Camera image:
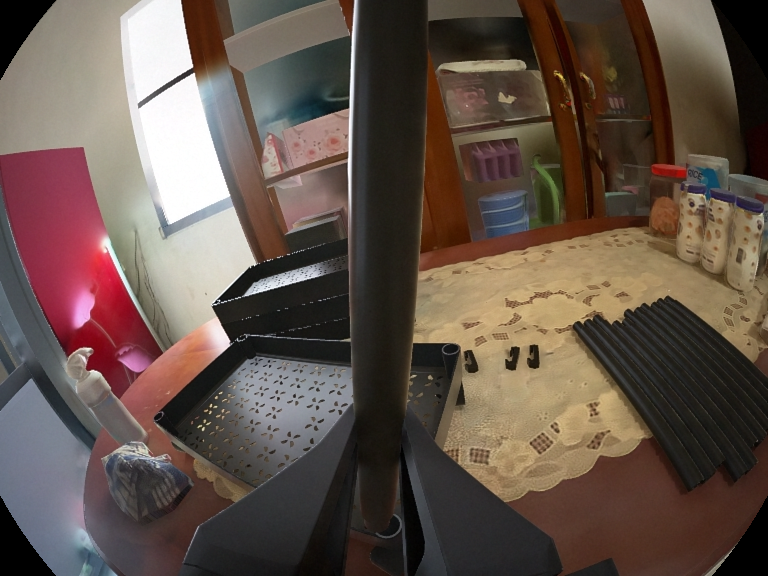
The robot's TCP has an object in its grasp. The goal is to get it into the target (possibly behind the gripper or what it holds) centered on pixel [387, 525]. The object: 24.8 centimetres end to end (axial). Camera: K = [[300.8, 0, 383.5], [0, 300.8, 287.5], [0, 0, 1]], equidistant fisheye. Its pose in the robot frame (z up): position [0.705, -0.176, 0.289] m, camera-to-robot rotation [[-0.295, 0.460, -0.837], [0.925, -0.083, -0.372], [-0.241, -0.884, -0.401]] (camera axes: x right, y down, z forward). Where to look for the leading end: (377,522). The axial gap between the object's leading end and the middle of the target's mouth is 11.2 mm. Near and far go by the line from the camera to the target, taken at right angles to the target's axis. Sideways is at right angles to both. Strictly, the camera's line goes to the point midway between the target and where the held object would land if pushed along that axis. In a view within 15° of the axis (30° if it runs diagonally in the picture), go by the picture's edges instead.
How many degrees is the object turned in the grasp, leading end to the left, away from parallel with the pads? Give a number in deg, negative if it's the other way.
-0.1
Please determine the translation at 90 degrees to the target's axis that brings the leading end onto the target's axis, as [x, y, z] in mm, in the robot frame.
[-2.8, 2.4, 0.0]
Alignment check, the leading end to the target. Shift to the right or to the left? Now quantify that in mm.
right, 3.7 mm
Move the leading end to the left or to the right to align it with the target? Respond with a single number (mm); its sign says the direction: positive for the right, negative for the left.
3.7
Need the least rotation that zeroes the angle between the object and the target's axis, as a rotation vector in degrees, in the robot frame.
[14, 6, 0]
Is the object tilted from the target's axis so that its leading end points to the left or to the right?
left
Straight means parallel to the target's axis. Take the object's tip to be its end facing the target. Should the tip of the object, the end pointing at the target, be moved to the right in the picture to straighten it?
Yes
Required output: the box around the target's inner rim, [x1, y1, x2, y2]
[375, 515, 399, 535]
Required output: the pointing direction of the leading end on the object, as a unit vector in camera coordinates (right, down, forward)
[-0.03, 0.92, 0.39]
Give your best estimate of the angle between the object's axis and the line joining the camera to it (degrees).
22.1°
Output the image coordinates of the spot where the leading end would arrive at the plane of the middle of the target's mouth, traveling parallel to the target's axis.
(382,528)
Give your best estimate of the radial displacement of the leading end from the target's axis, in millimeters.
3.7 mm
